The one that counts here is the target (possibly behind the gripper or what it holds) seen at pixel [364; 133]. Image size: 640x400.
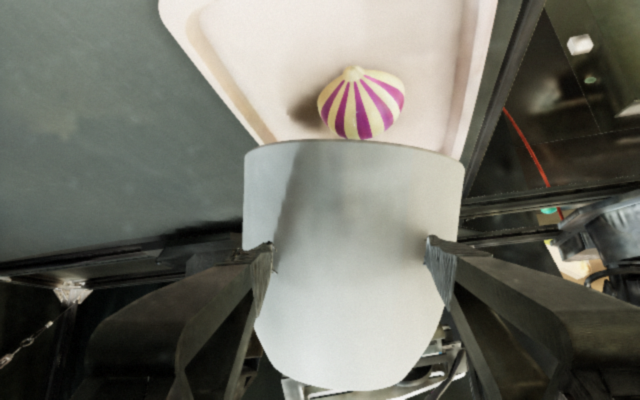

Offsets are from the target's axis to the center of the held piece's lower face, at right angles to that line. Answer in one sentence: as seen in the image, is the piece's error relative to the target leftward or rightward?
Its error is leftward.
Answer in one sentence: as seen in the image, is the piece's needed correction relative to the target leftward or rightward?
Its needed correction is rightward.
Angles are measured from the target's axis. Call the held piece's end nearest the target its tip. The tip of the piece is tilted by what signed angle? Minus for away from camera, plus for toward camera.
+15°
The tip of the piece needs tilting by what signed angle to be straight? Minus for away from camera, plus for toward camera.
-15°
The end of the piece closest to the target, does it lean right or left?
It leans right.
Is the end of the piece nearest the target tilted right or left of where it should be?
right
